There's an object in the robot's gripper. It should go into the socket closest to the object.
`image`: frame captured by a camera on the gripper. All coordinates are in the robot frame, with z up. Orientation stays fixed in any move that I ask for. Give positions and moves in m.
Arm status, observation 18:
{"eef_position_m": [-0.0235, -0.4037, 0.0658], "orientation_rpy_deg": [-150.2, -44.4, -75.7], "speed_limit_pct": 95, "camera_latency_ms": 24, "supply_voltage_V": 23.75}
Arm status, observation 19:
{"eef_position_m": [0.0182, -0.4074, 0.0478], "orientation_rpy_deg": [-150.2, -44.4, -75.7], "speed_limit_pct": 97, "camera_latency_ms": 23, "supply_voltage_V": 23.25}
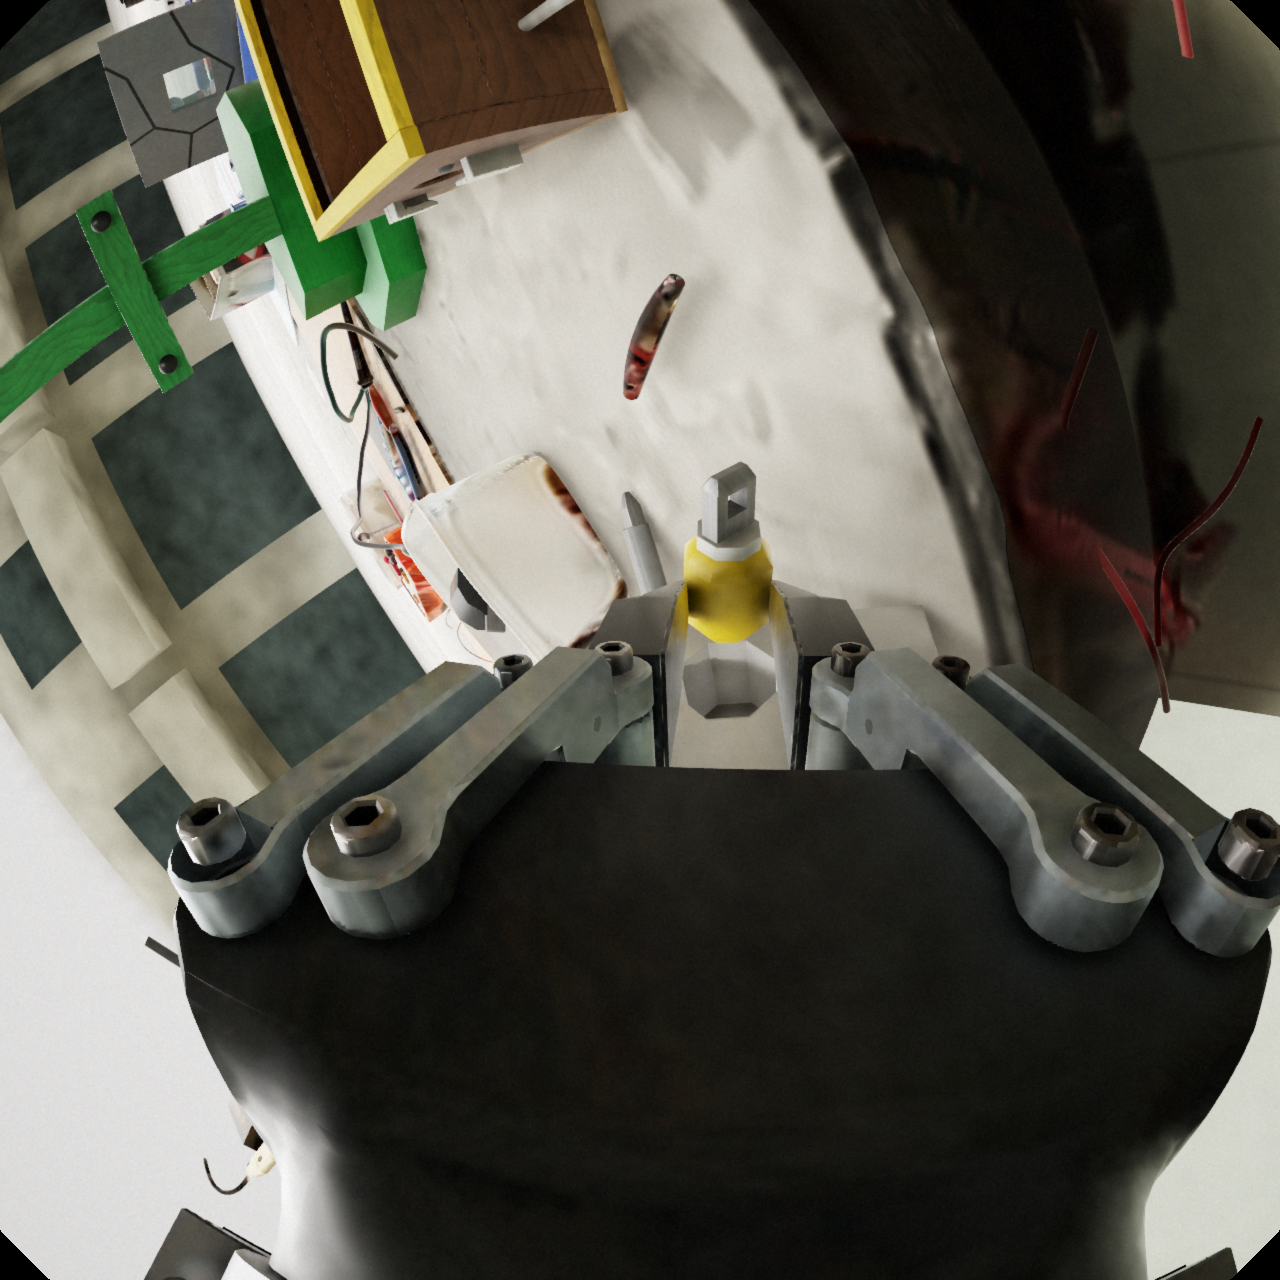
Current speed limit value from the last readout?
97%

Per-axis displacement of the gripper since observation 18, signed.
[0.0417, -0.0037, -0.0180]
